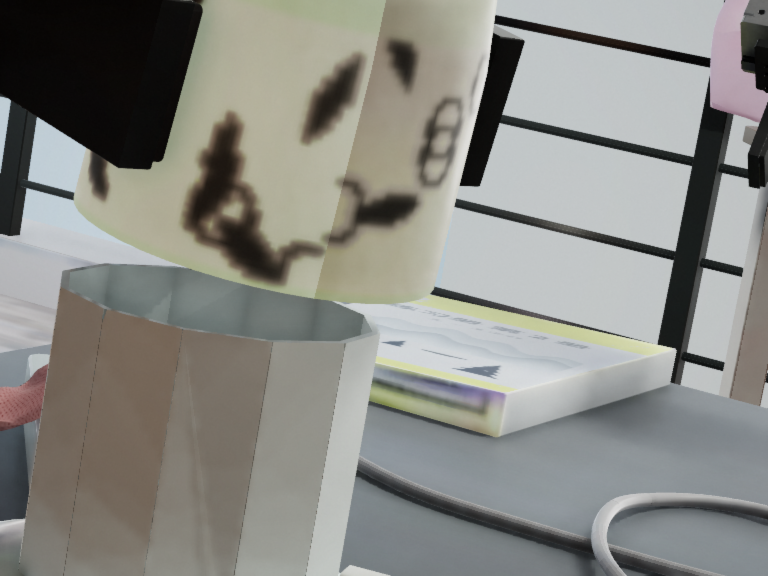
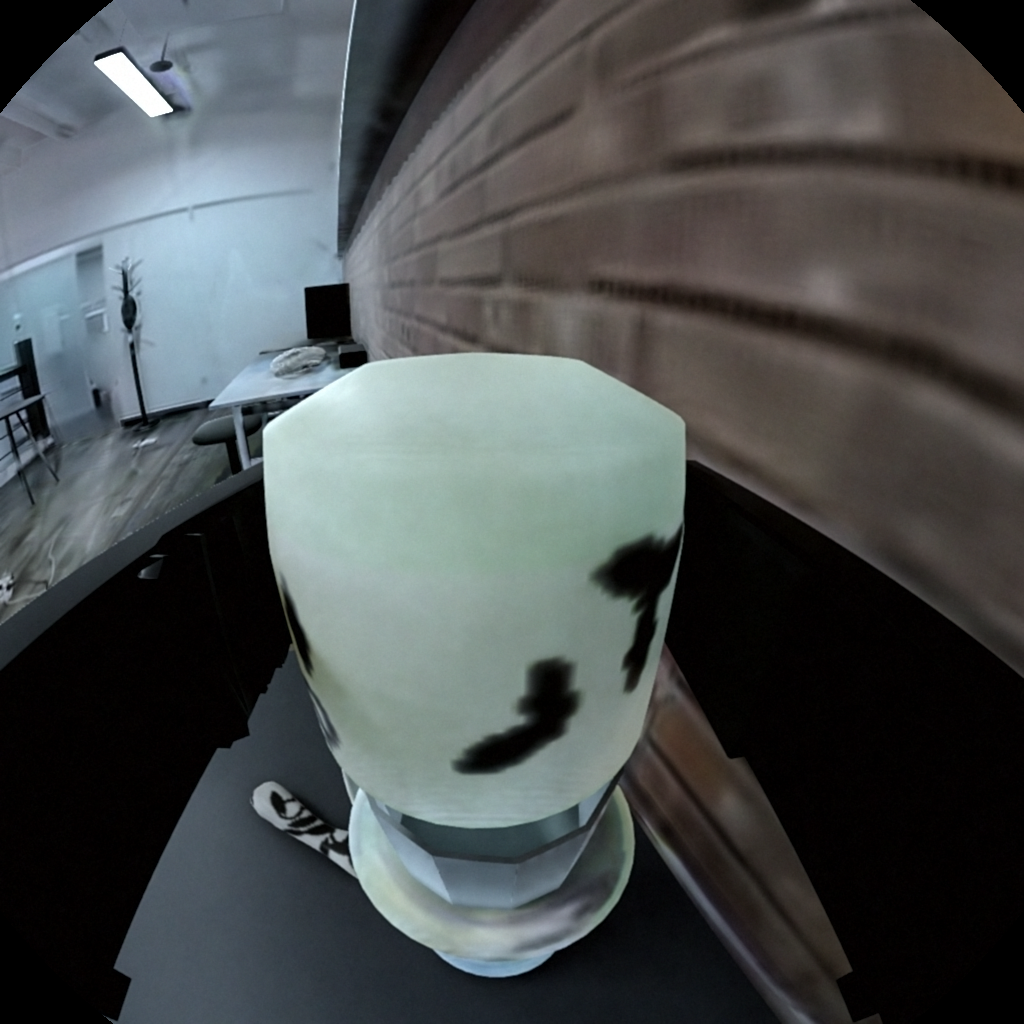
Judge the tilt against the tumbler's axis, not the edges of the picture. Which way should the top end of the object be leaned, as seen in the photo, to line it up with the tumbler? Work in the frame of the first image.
Left
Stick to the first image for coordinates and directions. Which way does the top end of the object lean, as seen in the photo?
Right
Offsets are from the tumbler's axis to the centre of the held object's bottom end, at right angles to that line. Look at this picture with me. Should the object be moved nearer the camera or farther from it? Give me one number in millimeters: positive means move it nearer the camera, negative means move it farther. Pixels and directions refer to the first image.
-3.0 mm
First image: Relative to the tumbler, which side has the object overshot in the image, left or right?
Right
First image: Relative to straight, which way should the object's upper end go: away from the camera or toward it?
Its upper end should go away from the camera.
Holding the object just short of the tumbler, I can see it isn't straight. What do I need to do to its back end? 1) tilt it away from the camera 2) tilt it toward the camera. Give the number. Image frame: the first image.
1
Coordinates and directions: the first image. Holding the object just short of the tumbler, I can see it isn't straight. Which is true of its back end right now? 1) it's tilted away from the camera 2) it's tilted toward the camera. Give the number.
2
